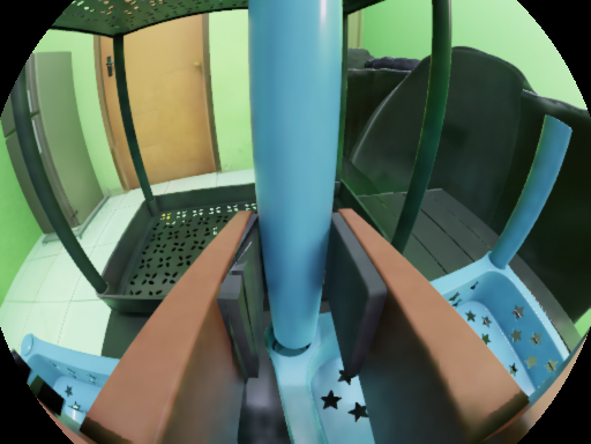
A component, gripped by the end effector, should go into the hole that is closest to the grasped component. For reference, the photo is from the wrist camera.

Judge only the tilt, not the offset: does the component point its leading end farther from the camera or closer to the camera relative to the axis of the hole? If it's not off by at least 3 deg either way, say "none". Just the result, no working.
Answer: closer
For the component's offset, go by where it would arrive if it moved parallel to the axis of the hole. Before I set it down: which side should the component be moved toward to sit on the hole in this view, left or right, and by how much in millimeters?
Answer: Left, 2 millimeters
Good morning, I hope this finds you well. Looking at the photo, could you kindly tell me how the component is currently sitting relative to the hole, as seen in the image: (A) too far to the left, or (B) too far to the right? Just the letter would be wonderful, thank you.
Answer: B
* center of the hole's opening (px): (290, 336)
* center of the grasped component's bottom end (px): (294, 332)
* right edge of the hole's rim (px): (311, 336)
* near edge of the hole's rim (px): (290, 356)
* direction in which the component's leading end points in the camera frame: [0.00, 0.88, 0.48]
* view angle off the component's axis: 32 deg
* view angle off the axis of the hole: 23 deg
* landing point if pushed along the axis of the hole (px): (294, 335)
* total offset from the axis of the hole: 0.002 m
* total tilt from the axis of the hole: 8 deg
